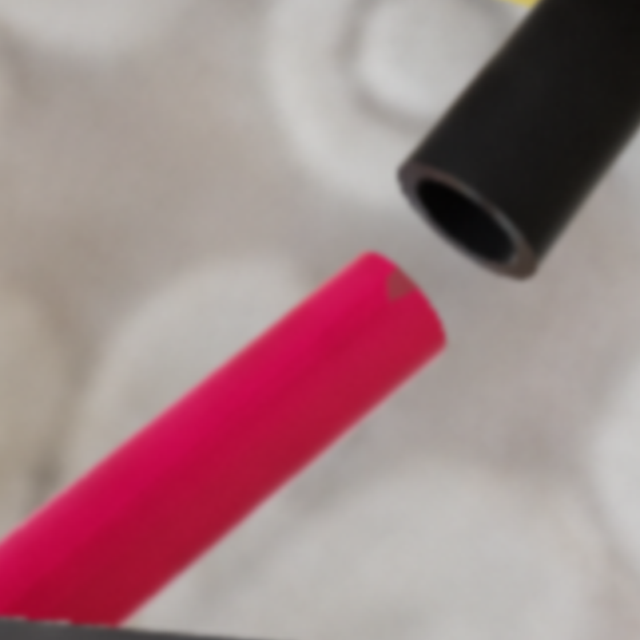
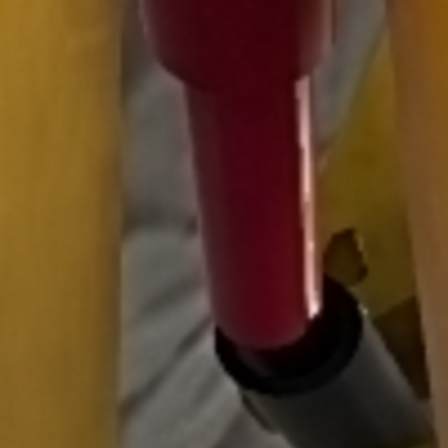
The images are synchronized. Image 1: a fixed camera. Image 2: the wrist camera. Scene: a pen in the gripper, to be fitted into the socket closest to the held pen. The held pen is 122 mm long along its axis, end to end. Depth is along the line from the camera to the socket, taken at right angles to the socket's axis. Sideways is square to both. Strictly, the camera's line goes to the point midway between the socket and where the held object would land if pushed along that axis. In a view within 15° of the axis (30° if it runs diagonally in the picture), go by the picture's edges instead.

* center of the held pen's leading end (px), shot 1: (401, 304)
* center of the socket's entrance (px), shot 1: (465, 222)
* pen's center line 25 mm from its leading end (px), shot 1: (37, 602)
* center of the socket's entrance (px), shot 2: (287, 330)
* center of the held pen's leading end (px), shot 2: (265, 300)
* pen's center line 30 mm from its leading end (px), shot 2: (245, 69)
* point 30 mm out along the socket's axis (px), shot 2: (167, 162)
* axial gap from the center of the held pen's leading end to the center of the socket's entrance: 6.3 mm
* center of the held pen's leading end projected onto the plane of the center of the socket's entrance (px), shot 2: (287, 330)
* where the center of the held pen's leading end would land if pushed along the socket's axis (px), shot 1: (465, 222)
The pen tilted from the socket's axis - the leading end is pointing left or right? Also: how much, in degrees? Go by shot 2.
left, 13 degrees
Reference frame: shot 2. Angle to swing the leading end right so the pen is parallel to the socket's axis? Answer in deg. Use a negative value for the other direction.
+13
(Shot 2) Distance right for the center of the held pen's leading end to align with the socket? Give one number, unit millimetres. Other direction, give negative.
0.0
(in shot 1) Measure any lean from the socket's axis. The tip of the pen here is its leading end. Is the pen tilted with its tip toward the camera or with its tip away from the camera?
It's tilted 4° with its tip away from the camera.
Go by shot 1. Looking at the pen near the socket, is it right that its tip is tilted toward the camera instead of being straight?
No
